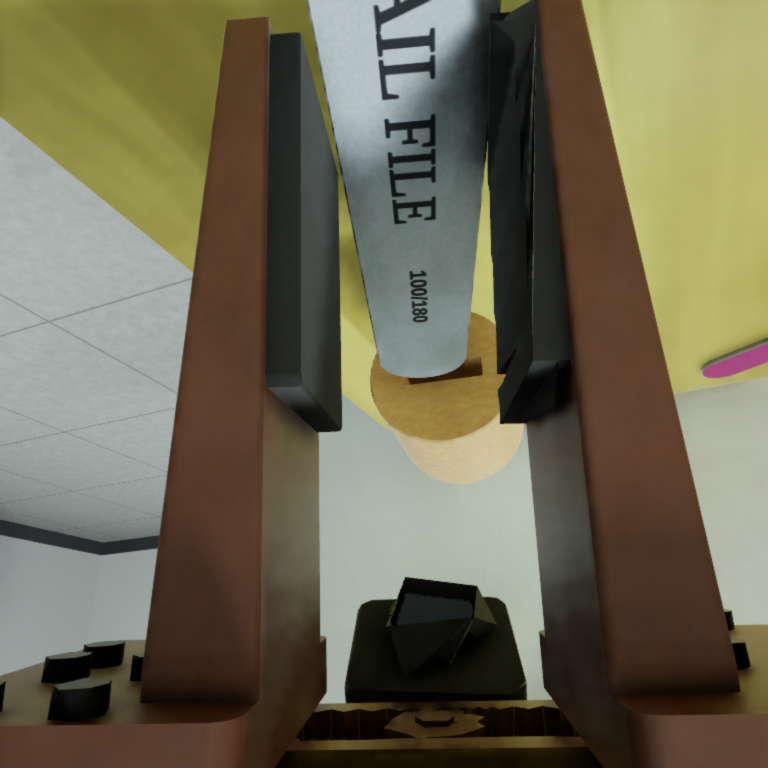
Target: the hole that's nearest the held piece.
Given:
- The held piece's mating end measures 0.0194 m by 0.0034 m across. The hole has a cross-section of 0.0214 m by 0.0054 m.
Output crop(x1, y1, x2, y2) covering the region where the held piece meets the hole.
crop(290, 250, 590, 550)
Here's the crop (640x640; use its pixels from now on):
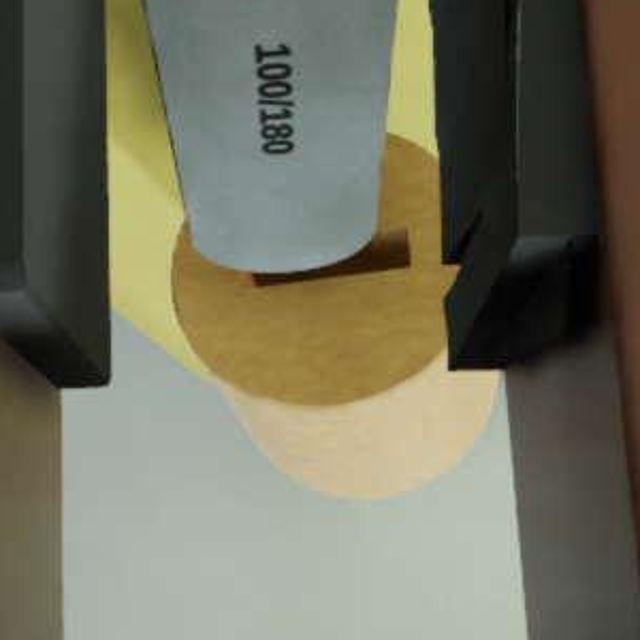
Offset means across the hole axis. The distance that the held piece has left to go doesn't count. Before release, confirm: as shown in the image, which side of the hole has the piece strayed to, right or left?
Left
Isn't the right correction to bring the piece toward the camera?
No
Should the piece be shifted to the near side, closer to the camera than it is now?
No
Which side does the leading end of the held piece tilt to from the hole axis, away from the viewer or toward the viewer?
away
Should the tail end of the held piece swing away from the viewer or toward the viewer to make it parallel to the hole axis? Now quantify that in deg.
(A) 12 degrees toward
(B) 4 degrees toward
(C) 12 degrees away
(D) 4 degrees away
D
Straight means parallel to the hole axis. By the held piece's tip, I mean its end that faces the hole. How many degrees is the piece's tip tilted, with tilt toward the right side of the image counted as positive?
-8°
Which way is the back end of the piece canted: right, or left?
It's canted right.
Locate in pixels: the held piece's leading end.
(283, 259)
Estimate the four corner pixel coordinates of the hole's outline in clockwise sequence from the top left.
(238, 251), (407, 227), (411, 267), (240, 289)
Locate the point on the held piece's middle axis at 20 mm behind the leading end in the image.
(279, 175)
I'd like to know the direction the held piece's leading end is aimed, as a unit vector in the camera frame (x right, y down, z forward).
[0.08, 0.39, 0.92]
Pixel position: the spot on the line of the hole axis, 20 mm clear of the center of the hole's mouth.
(294, 182)
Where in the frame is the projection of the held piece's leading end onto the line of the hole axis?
(299, 195)
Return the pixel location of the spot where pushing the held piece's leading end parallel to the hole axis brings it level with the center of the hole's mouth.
(309, 317)
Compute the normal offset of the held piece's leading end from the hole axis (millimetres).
8.0
